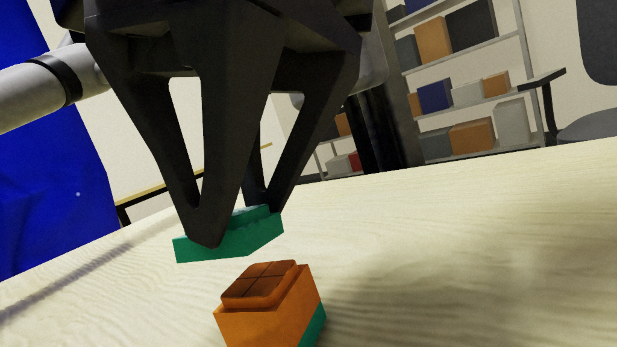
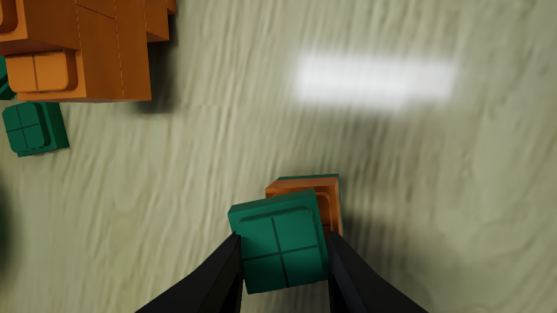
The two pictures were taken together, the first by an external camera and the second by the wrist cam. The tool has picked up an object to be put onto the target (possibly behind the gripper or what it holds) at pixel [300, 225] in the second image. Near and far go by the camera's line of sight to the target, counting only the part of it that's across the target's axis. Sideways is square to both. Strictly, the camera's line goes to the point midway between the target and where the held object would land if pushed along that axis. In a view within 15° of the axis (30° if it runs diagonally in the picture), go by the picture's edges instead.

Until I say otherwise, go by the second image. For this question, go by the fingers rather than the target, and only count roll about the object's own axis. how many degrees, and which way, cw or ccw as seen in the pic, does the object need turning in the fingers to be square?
12.4° cw
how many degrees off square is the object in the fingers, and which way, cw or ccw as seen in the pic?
12.4° ccw
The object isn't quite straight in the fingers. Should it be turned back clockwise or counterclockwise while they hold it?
It should be turned back clockwise, 12.4 degrees.
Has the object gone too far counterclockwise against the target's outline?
Yes
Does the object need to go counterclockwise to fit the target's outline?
No
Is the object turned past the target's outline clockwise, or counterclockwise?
counterclockwise
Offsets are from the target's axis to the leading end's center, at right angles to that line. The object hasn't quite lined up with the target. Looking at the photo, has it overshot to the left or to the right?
It has overshot to the left.
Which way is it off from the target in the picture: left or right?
Left
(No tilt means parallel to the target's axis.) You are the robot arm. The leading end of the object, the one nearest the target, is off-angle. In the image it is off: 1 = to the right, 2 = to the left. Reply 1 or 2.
2
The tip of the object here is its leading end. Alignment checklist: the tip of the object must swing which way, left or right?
right
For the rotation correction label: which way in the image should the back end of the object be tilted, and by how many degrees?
Left, 11.1°
